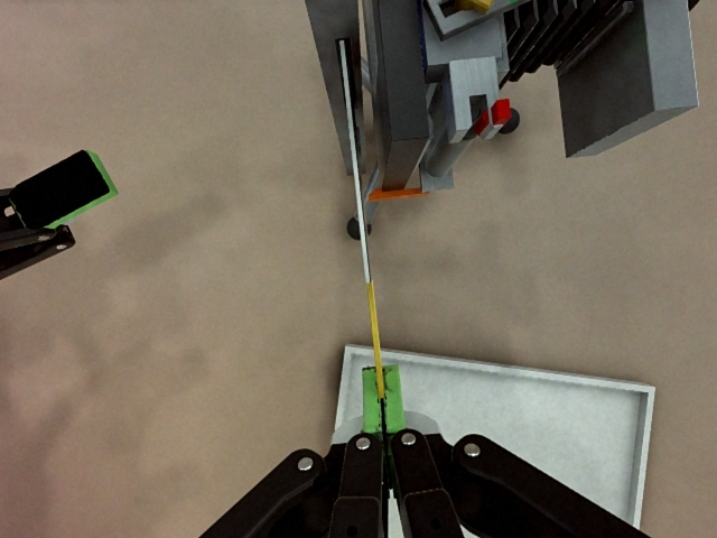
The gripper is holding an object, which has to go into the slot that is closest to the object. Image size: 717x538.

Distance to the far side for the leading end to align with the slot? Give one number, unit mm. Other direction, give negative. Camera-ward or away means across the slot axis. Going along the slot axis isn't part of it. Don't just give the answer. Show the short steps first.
Leading end at x=348, y=79, slot at x=348, y=80
Gap along the axis ≈ 0.6 mm
Pushed straight in, it lands at x=347, y=77
Its miss has a component of 2.2 px to the near side
Scale that way ≈ 1.26 px/mm
Offset = 2.2 / 1.26 = 1.7 mm
Answer: +1.7
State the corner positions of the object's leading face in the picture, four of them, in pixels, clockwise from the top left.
x=339, y=40, x=344, y=39, x=354, y=107, x=350, y=107
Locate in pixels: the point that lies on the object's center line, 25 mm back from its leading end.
x=354, y=136
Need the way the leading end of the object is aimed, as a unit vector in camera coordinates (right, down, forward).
[-0.11, -0.99, 0.02]
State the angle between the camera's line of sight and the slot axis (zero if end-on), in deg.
61
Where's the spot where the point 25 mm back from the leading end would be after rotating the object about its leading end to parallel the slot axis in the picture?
x=354, y=136
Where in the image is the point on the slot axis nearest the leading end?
x=348, y=81
